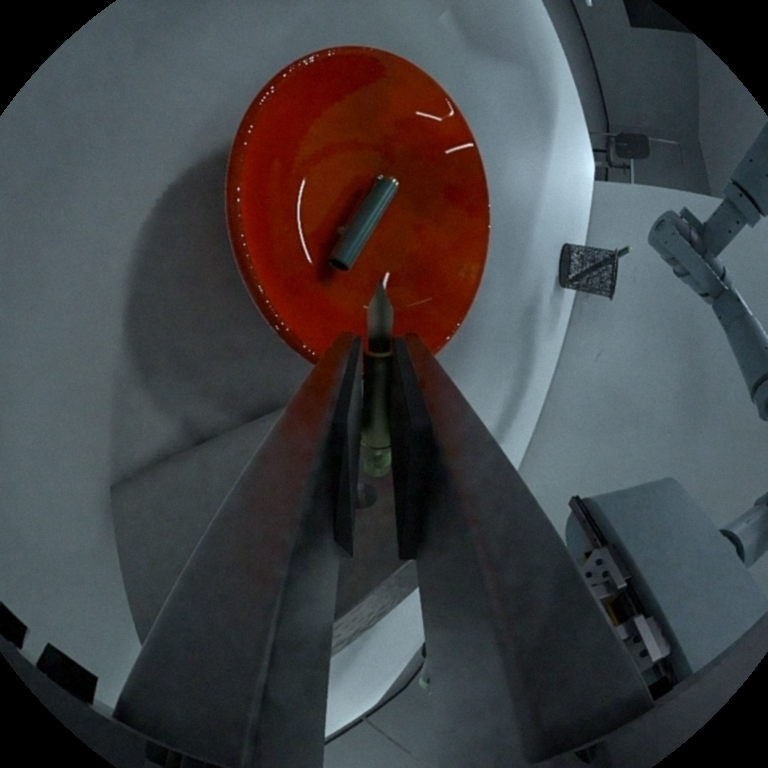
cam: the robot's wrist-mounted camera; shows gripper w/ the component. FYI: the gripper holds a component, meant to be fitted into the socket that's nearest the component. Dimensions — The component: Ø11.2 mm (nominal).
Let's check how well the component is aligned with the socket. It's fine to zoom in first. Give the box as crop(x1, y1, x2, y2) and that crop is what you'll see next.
crop(270, 360, 480, 570)
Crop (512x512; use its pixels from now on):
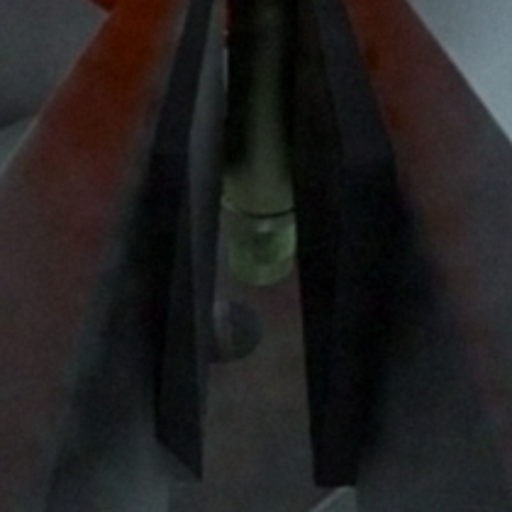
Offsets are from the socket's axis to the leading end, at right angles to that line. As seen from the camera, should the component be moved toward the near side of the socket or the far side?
near
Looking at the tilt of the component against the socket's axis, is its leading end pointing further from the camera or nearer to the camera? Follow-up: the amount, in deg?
0 deg
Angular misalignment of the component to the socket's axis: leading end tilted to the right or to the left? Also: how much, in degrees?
left, 4 deg
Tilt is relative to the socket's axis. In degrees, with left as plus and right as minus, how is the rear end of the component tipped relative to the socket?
-4°
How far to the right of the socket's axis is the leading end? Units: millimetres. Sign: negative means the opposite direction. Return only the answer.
6.4
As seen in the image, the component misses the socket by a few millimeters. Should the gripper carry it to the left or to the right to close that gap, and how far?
To the left, 6.4 mm
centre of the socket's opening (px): [220, 331]
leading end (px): [260, 266]
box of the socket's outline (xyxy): [177, 301, 263, 363]
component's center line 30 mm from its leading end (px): [264, 68]
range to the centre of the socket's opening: 11.0 cm
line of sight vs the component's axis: 49 deg
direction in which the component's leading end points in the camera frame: [-0.03, 0.90, 0.44]
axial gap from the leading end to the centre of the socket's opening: 7.7 mm
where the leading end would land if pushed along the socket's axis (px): [263, 305]
